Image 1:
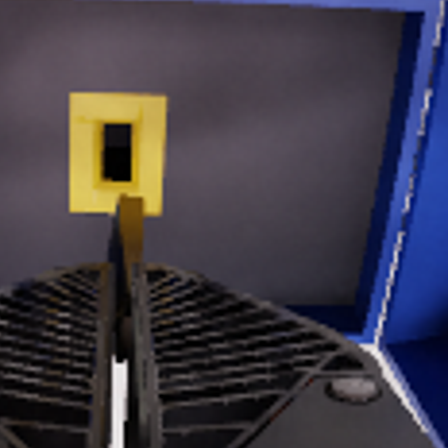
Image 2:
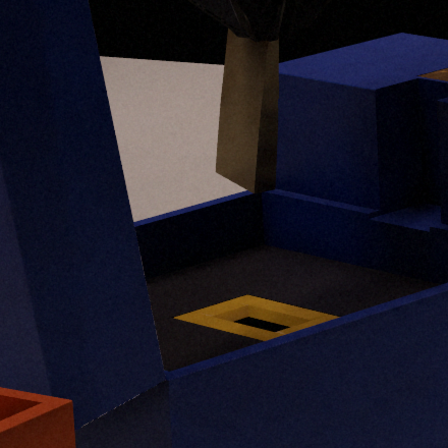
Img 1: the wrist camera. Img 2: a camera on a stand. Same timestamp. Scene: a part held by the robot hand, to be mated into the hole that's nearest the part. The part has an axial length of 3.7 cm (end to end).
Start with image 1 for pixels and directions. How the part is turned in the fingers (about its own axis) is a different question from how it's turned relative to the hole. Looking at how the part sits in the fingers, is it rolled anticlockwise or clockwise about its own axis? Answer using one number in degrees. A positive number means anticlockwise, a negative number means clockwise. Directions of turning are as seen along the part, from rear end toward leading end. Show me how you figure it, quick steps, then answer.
Across its leading end, its midline runs from [112, 224] to [138, 228]
Square in the fingers, that would run from [112, 226] to [138, 226]
So it's rolled about 9° clockwise
=> -9
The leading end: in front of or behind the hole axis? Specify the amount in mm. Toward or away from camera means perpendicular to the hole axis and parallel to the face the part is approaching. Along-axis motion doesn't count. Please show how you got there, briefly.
Image 1: leading end at [125, 226], hole at [116, 156]
Image 2: leading end at [245, 181], hole at [261, 318]
Let g be the gap along the axis, d the offset away from image 1's camera, and s the offset to the right in image 1
s ≈ 2.0 mm
In image 1 it looks 11.8 mm out along the axis: 0.48 g + 0.88 d - 0.01 s = 11.8
In image 2 it looks 23.2 mm out along the axis: 0.96 g + 0.2 d - 0.19 s = 23.2
Solving: g = 24.6 mm, d = 0.0 mm
=> 0.0 mm
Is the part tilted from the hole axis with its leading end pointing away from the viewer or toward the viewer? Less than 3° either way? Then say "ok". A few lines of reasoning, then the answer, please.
Leading end at [125, 226]
30 mm back along its center line: [125, 313]
If it were straight, that would be at [122, 341]
The difference has a component of 26.6 px toward the viewer
At about 5.55 px/mm, that's 26.6 / 5.55 = 4.8 mm
Its rear end leans asin(4.8 / 30) = 9° that way, so its leading end points away from the viewer
=> Away
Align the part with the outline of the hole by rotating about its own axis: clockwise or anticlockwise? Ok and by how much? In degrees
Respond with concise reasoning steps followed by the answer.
Across its leading end, its midline runs from [112, 224] to [138, 228]
Matched to the hole, that would run from [112, 226] to [138, 227]
So it's rolled about 8° clockwise
=> Anticlockwise, 8°
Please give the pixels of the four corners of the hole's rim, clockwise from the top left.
[97, 120], [138, 122], [135, 189], [95, 188]
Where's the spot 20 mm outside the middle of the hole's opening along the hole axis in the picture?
[114, 211]
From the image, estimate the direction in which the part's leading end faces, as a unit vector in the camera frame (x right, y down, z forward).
[0.03, -0.27, 0.96]
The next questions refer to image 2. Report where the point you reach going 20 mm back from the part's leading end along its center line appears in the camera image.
[251, 68]
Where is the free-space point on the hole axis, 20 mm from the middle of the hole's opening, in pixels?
[255, 204]
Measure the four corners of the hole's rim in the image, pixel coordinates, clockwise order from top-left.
[215, 316], [248, 306], [307, 320], [274, 331]
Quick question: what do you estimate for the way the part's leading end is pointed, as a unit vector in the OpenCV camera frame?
[-0.06, 0.92, 0.38]
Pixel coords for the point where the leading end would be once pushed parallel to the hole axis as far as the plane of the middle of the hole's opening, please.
[252, 320]
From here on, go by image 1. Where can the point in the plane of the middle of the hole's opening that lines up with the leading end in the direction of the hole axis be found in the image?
[127, 157]
